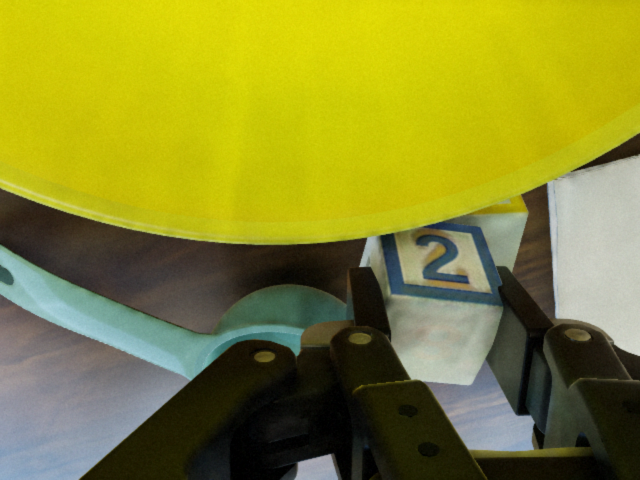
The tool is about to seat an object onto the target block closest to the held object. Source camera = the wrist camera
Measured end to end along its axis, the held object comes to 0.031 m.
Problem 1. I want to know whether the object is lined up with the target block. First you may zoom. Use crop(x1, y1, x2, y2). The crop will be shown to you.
crop(250, 130, 590, 470)
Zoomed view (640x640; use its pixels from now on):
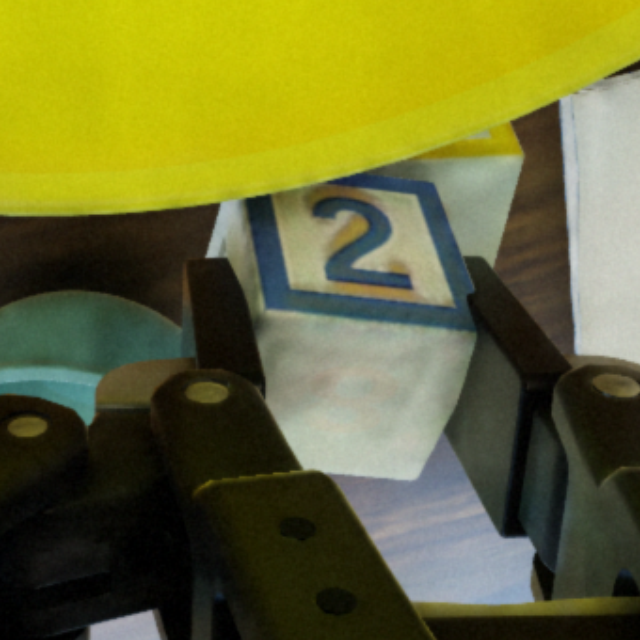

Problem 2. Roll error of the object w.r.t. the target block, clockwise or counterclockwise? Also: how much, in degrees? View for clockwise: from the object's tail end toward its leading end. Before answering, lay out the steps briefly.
Across its leading end, its midline runs from (210, 233) to (404, 254)
Matched to the target block, that would run from (208, 248) to (408, 240)
So it's rolled about 11° clockwise
So: 11° clockwise

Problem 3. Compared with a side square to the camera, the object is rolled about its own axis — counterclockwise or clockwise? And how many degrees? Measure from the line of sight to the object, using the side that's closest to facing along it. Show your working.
Across its leading end, its midline runs from (210, 233) to (404, 254)
Square to the camera, that would run from (210, 265) to (409, 223)
So it's rolled about 24° clockwise
So: 24° clockwise

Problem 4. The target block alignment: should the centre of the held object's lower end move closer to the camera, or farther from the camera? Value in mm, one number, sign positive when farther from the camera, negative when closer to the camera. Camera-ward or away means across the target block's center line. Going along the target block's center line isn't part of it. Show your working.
Leading end at (308, 244), target block at (409, 233)
Gap along the axis ≈ 2.4 mm
Pushed straight on, it lands at (306, 233)
Its miss has a component of 25.6 px closer to the camera
Scale that way ≈ 4.62 px/mm
Offset = 25.6 / 4.62 = 5.5 mm
So: 5.5

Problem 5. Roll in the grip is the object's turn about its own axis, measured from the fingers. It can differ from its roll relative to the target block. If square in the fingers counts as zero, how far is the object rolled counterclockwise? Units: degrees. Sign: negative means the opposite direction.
-9

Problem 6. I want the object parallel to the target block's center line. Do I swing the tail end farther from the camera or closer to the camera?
farther

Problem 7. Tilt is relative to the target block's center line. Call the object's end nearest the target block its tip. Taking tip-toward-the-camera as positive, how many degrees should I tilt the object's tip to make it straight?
3 degrees
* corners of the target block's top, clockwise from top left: (320, 164), (528, 154), (489, 295), (303, 304)
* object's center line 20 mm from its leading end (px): (330, 343)
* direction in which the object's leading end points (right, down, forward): [-0.03, -0.65, 0.76]
